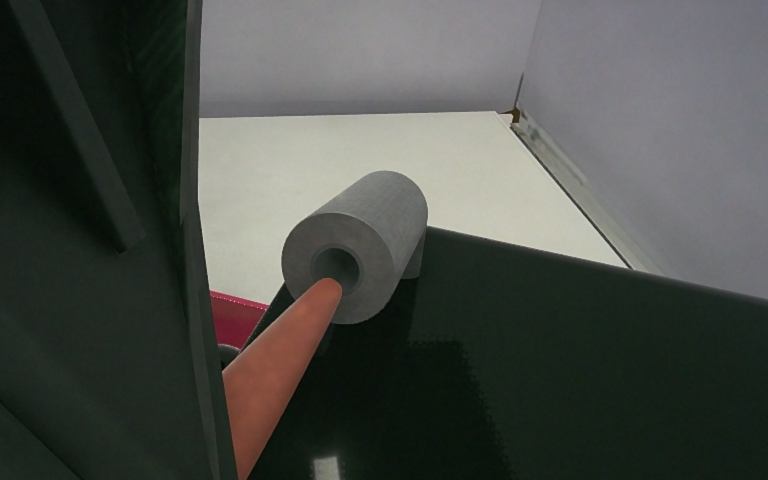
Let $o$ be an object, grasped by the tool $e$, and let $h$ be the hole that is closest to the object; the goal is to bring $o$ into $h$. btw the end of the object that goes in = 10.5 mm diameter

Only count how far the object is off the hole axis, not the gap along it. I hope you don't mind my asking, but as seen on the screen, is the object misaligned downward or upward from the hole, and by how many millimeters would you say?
Downward, 0.7 mm

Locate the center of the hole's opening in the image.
(336, 270)

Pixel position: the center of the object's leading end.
(330, 288)

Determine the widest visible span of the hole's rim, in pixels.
47

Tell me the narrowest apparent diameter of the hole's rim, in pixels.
42

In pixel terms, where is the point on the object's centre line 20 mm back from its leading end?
(298, 330)

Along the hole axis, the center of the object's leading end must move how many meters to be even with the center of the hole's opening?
0.0095 m

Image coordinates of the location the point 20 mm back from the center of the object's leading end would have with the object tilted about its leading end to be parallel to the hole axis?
(296, 330)

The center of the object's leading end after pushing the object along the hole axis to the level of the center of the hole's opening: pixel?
(342, 273)

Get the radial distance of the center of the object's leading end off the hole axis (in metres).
0.0016
